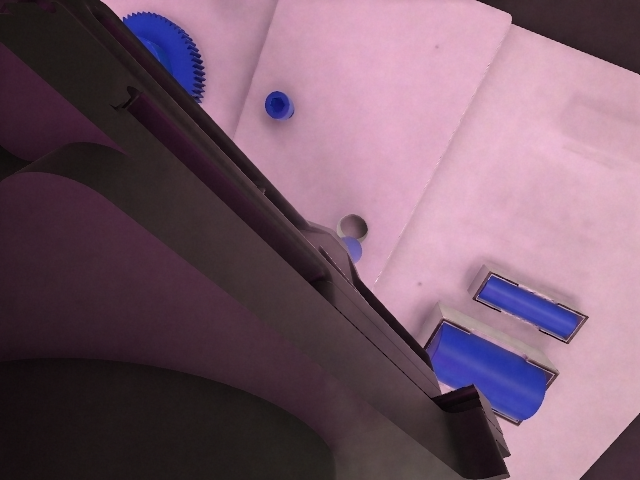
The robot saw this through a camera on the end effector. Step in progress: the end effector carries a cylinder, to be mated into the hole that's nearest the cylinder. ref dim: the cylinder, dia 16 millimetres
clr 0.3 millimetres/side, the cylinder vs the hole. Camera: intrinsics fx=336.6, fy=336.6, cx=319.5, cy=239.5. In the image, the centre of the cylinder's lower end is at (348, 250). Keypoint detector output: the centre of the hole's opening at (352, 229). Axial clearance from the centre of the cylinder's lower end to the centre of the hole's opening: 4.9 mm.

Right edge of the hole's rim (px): (367, 230)
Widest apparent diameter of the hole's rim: 31 px
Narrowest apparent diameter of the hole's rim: 30 px
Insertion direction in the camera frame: [0.19, -0.23, 0.96]
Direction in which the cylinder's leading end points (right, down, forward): [0.36, -0.07, 0.93]
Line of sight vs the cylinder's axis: 17°
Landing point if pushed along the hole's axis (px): (349, 248)

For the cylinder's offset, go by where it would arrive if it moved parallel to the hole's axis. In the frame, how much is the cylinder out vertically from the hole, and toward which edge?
10.7 mm, toward the bottom edge

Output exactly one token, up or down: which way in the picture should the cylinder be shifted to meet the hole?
up

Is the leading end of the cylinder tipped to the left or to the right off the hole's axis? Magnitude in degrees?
Hard to tell from this view: somewhere between 0° and 36° right. A closer look or another angle would help.

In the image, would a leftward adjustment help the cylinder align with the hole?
No

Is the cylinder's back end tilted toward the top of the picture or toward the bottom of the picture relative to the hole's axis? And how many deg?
Unclear from this view: somewhere between 23° up and 13° down. A closer look or another angle would help.
